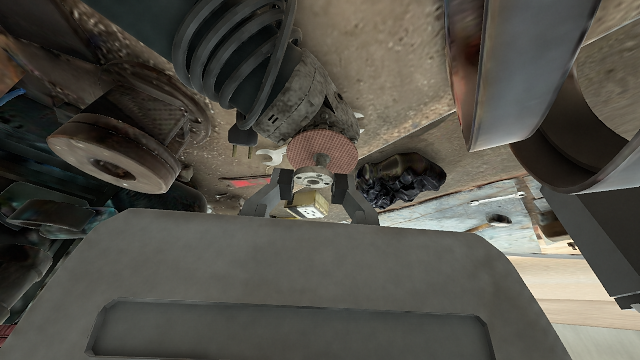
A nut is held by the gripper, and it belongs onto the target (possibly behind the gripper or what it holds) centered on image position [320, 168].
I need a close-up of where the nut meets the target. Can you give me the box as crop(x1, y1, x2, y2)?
crop(280, 120, 380, 220)
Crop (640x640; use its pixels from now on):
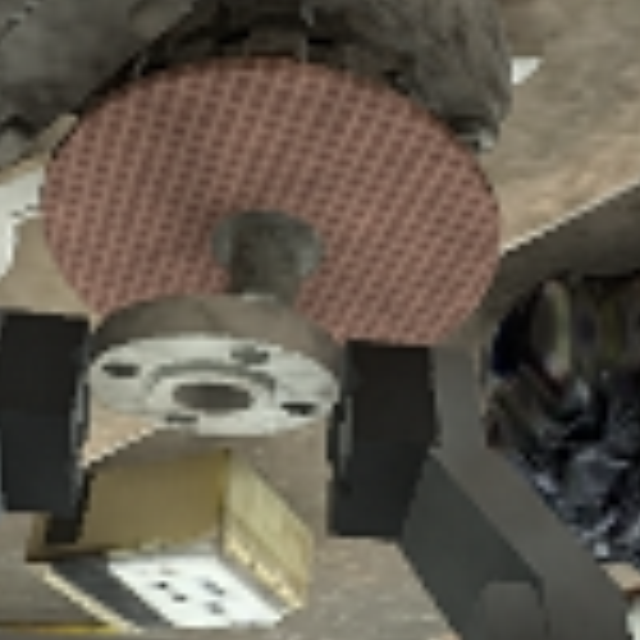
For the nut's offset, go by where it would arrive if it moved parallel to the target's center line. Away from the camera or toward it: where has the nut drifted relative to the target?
Toward it
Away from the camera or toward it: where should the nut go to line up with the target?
Away from it
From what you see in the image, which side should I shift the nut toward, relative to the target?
The right
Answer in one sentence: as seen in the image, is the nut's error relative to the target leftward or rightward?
Its error is leftward.
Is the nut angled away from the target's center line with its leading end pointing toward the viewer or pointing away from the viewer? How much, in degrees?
toward, 12°
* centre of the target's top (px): (260, 309)
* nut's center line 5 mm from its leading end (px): (213, 390)
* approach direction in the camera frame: [0.10, -0.82, 0.57]
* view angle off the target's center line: 52°
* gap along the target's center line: 14.8 mm
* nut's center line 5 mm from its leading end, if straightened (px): (211, 385)
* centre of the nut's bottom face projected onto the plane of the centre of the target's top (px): (229, 258)
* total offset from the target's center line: 10.9 mm
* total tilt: 12°
